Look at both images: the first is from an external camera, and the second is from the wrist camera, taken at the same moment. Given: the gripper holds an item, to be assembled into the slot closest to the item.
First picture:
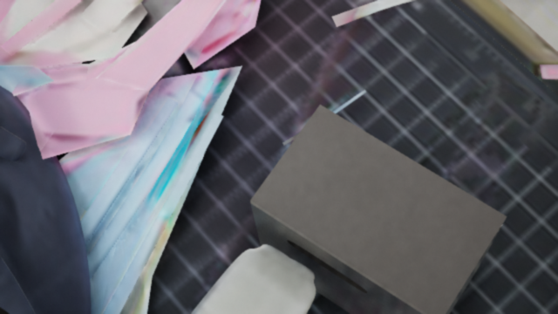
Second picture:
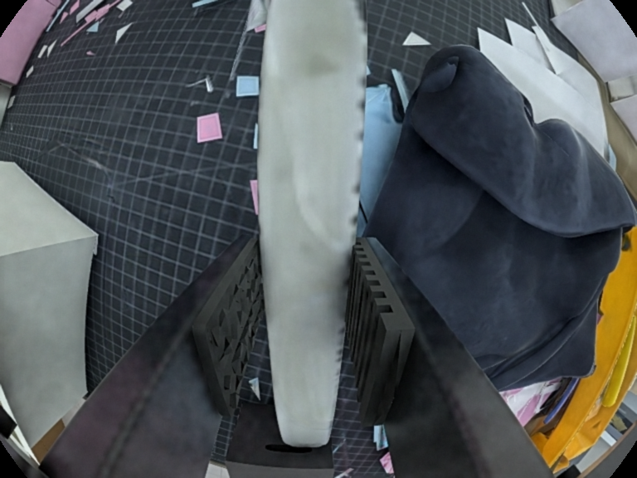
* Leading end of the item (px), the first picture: (290, 258)
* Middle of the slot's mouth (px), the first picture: (326, 266)
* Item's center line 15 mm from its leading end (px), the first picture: (259, 299)
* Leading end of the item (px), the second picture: (305, 446)
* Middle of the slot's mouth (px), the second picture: (288, 448)
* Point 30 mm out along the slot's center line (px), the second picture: (287, 414)
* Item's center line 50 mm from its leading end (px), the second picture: (306, 401)
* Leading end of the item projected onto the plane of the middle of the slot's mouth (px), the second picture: (305, 449)
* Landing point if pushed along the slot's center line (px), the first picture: (297, 247)
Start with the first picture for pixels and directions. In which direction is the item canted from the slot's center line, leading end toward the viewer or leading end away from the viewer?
Away
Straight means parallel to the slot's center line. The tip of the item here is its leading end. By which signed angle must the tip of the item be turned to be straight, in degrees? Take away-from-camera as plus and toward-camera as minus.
-15°
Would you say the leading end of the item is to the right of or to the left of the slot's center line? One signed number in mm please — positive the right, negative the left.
-9
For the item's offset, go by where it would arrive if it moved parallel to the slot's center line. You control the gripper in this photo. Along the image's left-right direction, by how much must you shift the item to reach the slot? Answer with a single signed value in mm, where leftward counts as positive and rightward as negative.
-9 mm
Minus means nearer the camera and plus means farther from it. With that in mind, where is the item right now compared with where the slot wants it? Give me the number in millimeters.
+2 mm
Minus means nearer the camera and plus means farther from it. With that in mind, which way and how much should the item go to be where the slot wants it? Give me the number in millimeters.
-2 mm
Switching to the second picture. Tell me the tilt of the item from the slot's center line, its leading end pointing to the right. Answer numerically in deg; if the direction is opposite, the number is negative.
1
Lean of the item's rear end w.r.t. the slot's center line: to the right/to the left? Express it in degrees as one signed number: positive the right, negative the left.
-1
